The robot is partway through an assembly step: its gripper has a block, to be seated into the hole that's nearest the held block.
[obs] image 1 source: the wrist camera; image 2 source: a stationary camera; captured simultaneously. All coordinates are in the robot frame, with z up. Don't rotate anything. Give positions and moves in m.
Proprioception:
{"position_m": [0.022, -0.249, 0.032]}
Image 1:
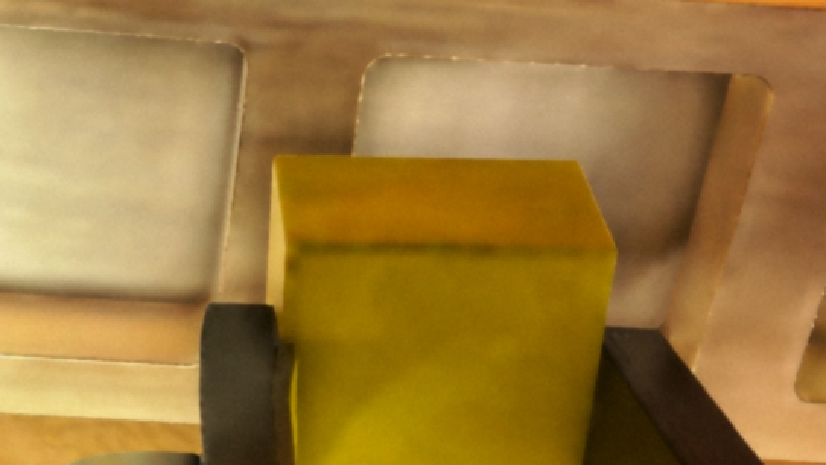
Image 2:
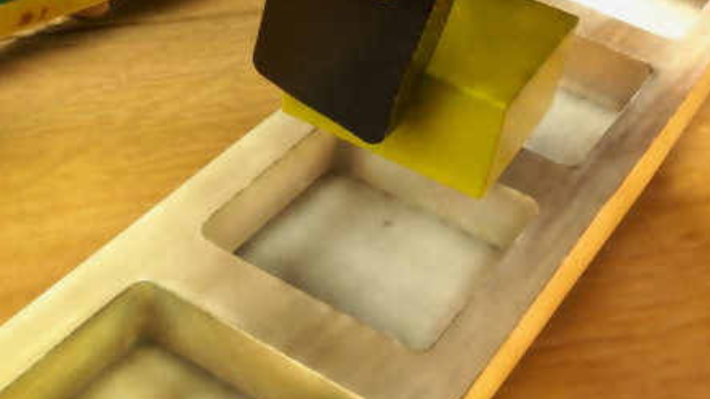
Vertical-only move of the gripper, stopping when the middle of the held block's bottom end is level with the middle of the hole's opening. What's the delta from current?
[0.000, 0.000, -0.011]
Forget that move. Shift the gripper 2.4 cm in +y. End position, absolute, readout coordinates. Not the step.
[0.022, -0.225, 0.032]
